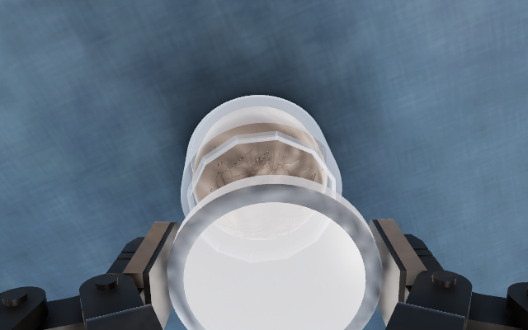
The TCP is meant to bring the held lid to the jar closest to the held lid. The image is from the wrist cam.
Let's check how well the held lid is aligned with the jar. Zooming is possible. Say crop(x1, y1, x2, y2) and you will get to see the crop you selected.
crop(100, 50, 380, 330)
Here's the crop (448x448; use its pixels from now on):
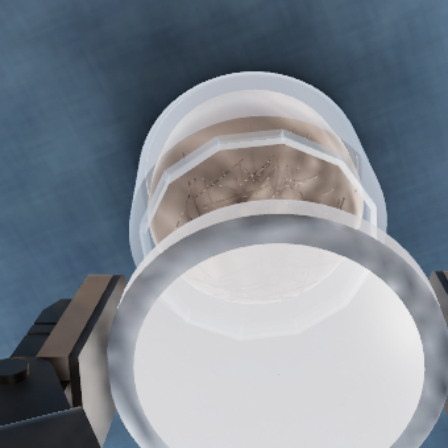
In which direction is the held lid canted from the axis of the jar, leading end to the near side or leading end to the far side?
Far side
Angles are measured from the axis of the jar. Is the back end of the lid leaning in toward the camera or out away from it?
toward
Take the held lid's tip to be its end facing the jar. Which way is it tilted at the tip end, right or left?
right
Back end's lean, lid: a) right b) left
b
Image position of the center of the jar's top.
[260, 246]
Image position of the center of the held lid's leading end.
[278, 352]
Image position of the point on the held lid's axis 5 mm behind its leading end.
[278, 368]
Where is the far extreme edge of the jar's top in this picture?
[273, 339]
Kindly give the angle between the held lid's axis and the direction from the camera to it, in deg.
33.4 deg
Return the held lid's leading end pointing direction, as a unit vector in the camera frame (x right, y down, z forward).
[0.02, -0.36, 0.93]
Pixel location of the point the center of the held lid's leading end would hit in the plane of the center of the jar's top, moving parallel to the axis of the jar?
[263, 243]
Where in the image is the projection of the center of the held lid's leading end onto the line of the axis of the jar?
[275, 355]
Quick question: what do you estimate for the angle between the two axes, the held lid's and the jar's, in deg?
9.4 deg
